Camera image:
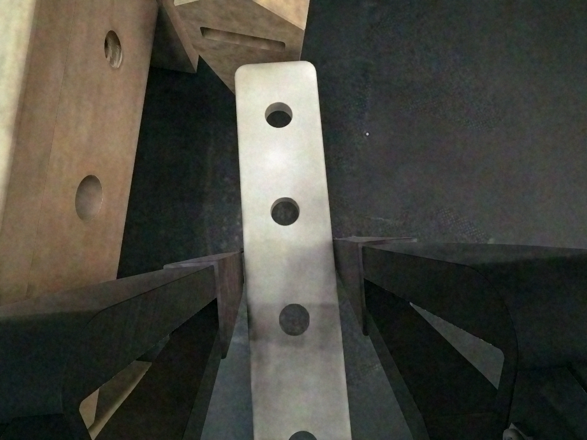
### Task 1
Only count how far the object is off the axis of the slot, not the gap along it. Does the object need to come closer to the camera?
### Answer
Yes.
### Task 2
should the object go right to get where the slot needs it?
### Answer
no
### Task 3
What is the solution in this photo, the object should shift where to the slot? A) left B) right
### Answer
A
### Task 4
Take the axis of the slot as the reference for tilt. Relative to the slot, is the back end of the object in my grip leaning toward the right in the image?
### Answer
Yes
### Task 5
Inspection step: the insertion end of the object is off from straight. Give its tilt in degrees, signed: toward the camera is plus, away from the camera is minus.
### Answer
-10°
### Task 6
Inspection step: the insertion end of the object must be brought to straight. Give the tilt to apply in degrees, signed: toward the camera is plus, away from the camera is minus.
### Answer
10°
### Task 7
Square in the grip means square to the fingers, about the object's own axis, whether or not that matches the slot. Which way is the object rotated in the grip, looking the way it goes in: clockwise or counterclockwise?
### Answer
clockwise
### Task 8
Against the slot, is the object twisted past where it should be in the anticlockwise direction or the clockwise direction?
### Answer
anticlockwise
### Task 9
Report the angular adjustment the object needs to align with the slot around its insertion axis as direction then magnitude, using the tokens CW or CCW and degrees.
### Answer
CW 3
